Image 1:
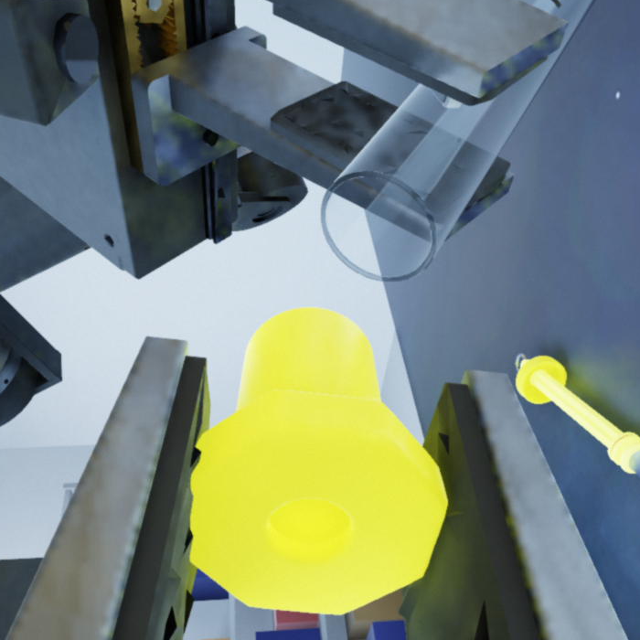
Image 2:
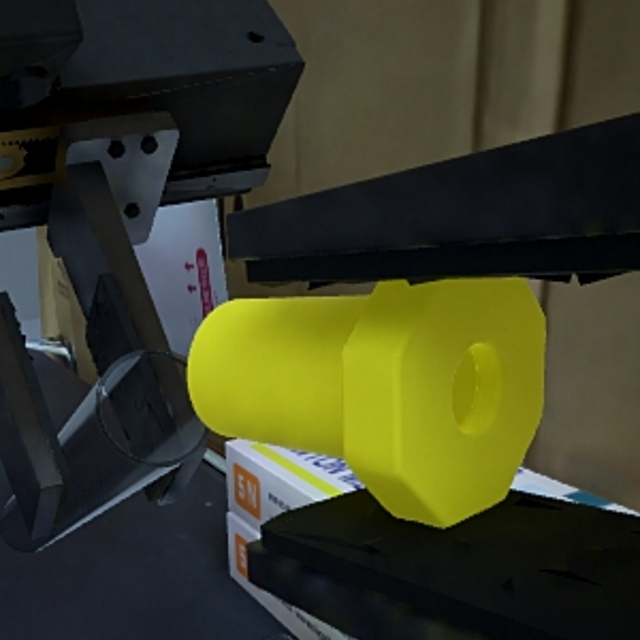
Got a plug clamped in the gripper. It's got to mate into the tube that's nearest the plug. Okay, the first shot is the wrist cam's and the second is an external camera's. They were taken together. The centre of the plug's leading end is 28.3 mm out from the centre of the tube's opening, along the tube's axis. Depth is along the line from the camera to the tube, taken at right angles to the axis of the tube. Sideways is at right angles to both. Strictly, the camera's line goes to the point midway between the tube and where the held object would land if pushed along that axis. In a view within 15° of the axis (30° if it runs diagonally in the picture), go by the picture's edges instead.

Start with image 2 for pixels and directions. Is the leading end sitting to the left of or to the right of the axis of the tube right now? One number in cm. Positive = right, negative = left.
0.1
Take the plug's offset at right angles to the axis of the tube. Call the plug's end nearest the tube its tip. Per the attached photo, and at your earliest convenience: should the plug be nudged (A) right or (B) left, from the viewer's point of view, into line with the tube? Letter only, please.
B
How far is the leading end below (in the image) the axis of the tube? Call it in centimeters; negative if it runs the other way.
0.3
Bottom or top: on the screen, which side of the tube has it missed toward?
bottom
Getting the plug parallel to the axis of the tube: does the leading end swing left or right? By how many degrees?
23° right
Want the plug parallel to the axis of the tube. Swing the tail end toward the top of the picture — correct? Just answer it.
yes
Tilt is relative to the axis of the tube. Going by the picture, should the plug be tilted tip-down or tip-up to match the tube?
tip-down
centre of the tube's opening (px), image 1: (375, 231)
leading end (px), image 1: (308, 363)
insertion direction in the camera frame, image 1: [0.48, -0.68, 0.55]
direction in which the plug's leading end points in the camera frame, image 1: [0.03, -0.57, 0.82]
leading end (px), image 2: (236, 368)
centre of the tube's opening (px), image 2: (155, 407)
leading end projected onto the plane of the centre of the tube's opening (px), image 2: (162, 427)
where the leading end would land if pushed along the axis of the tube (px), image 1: (396, 238)
